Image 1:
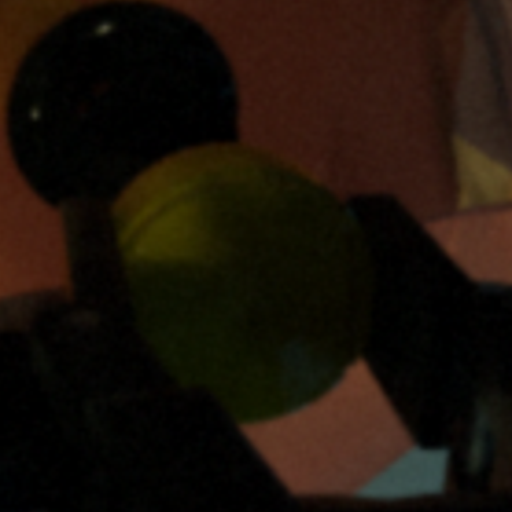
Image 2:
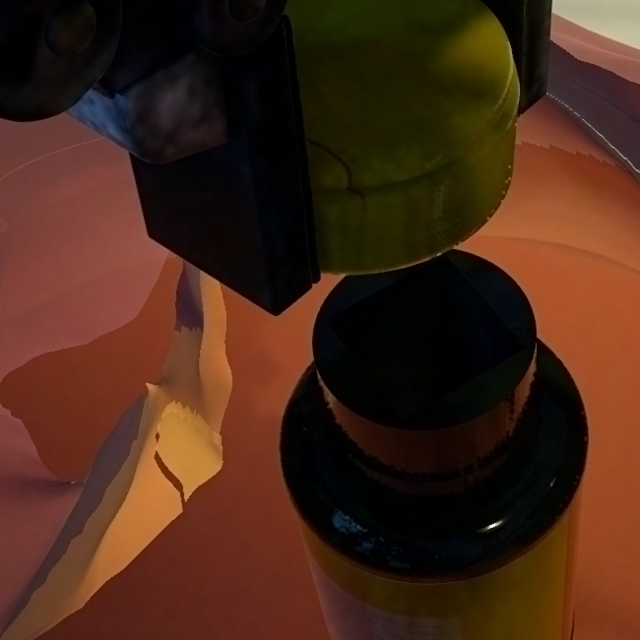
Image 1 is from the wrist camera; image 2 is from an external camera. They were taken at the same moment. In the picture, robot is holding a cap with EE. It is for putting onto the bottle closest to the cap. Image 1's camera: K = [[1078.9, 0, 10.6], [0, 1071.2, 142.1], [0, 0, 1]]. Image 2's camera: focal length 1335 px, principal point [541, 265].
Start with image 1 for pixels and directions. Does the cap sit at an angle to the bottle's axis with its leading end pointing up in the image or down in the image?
Up

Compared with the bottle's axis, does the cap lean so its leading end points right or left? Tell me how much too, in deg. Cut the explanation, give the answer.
Right, 5°

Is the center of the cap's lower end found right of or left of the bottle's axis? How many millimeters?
Right, 2.5 mm

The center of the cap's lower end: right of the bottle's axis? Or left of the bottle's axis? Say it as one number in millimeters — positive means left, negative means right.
-2.5

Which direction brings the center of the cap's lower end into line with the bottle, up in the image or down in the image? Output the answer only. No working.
Up
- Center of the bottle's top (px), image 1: [155, 155]
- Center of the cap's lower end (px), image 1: [221, 261]
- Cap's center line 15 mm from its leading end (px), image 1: [242, 305]
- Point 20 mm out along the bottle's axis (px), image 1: [183, 190]
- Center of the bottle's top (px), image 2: [424, 333]
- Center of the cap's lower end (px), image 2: [355, 159]
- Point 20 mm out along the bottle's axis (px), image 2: [416, 247]
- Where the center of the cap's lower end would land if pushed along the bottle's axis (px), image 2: [378, 321]
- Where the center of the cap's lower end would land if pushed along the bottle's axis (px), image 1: [166, 189]

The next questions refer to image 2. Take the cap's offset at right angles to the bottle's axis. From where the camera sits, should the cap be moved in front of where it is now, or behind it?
in front

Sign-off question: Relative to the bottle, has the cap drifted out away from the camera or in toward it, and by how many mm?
Out away from the camera, 3.2 mm
